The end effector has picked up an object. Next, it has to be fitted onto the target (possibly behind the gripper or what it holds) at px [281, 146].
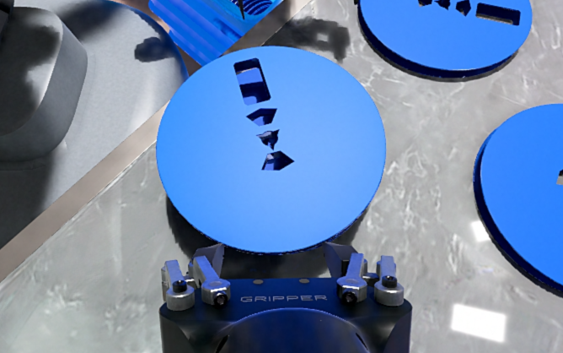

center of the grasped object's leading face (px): [269, 145]
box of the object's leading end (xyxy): [161, 56, 380, 255]
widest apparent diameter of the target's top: 204 px
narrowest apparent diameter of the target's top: 180 px
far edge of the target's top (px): [284, 64]
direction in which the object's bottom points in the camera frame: [0.04, 0.29, 0.95]
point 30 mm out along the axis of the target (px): [283, 127]
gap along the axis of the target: 19.8 mm
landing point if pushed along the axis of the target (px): [269, 156]
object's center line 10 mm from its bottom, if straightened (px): [269, 139]
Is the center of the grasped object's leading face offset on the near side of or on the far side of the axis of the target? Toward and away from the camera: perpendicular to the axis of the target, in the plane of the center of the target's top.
near side
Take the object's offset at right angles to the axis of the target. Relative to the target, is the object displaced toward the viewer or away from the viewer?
Toward the viewer
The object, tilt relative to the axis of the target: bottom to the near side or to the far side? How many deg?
far side, 1°
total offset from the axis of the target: 15.1 mm
